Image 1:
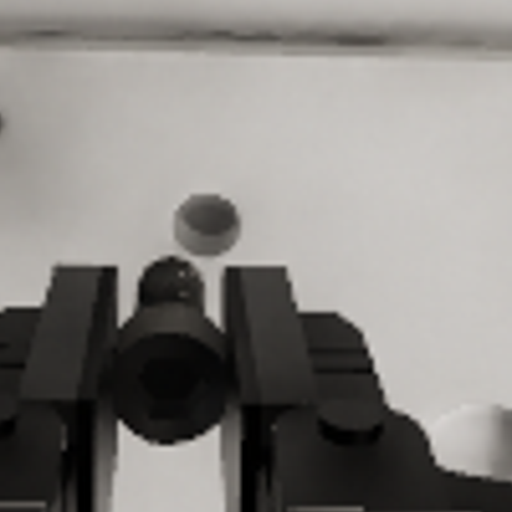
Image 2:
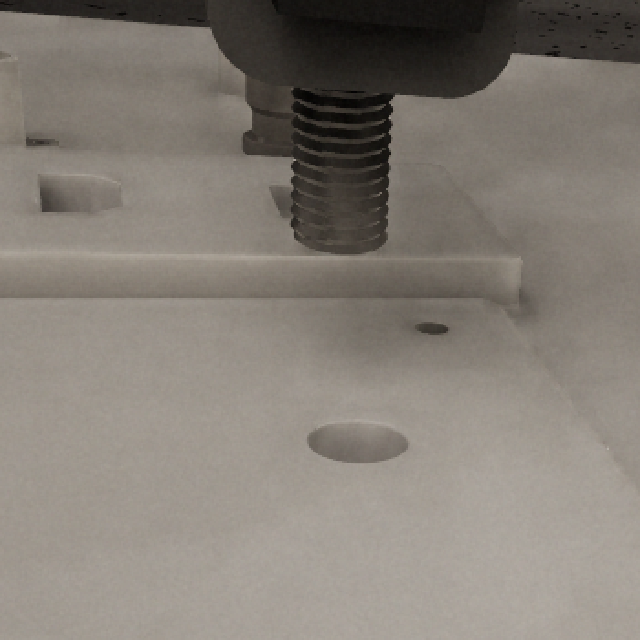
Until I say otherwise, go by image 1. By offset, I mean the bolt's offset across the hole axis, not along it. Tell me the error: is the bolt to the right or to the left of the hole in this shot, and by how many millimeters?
To the left, 2 millimeters
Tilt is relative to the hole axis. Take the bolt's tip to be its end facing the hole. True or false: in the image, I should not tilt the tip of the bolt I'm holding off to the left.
True
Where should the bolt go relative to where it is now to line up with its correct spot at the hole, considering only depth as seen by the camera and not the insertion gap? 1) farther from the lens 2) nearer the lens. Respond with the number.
2
